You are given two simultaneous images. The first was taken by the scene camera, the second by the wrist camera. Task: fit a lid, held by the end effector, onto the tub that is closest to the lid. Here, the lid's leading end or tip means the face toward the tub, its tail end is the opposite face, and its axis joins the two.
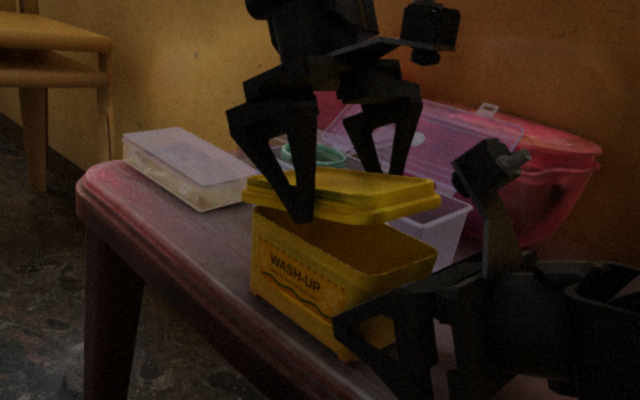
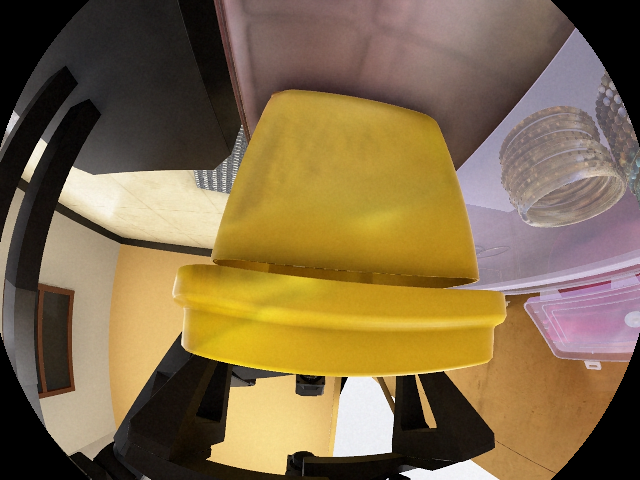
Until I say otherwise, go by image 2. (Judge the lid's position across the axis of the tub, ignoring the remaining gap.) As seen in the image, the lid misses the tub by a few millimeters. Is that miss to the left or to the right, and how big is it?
To the left, 1 mm
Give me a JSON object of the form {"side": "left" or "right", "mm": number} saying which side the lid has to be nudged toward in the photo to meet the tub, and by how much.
{"side": "right", "mm": 1}
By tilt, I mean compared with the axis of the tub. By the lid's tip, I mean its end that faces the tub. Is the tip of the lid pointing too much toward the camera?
No
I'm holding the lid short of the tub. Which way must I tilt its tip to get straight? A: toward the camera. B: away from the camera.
A
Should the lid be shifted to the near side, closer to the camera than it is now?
No
